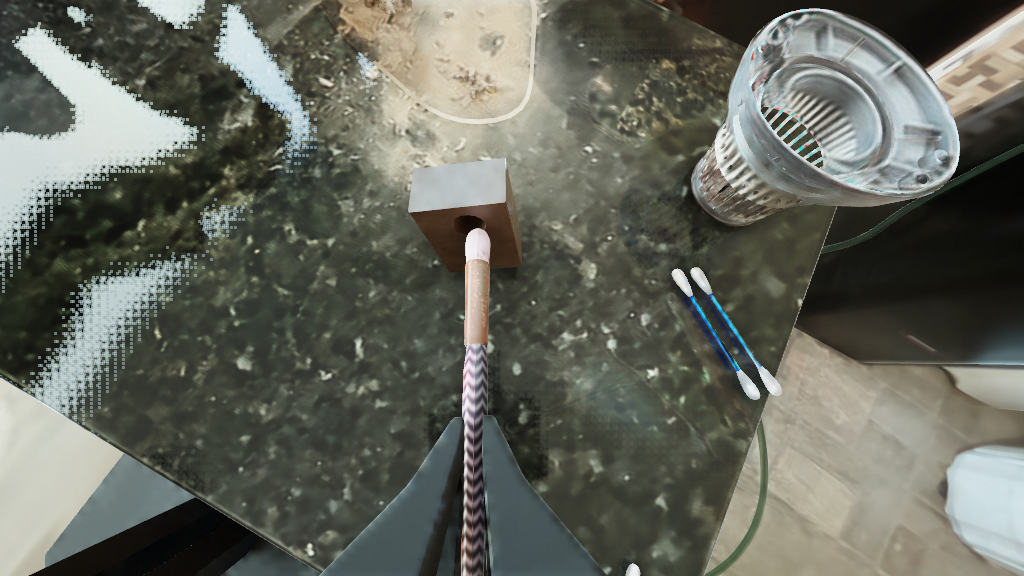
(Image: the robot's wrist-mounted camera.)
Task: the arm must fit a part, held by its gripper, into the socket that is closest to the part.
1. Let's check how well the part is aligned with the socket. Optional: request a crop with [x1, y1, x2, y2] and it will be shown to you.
[410, 170, 560, 320]
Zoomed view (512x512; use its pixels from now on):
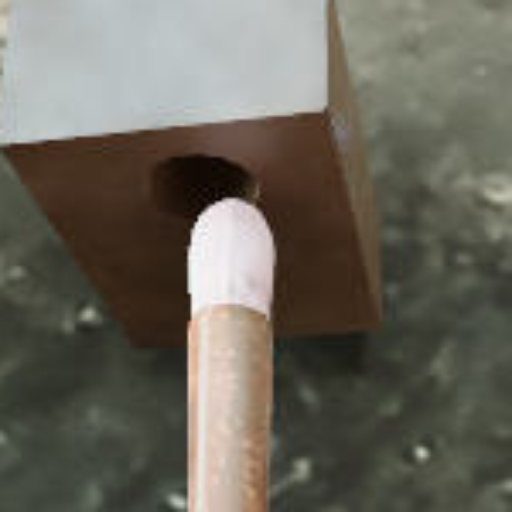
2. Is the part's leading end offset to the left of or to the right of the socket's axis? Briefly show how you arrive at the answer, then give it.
Leading end at (233,204), socket at (201,189)
Gap along the axis ≈ 3.2 mm
Pushed straight in, it lands at (233,181)
Its miss has a component of 32.0 px right
Scale that way ≈ 8.69 px/mm
Offset = 32.0 / 8.69 = 3.7 mm
So: Right
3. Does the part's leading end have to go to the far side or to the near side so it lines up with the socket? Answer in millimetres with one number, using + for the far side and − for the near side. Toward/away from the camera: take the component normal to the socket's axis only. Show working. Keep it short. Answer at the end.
Leading end at (233,204), socket at (201,189)
Gap along the axis ≈ 3.2 mm
Pushed straight in, it lands at (233,181)
Its miss has a component of 10.0 px to the near side
Scale that way ≈ 5.0 px/mm
Offset = 10.0 / 5.0 = 2.0 mm
So: 2.0
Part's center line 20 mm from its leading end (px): (230,360)
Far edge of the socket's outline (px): (200,221)
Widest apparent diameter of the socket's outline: 116 px
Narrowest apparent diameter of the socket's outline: 66 px
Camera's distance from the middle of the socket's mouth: 14.0 cm
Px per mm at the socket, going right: 8.7
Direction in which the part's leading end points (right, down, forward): [-0.03, -0.90, 0.43]
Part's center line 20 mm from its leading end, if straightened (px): (228,361)
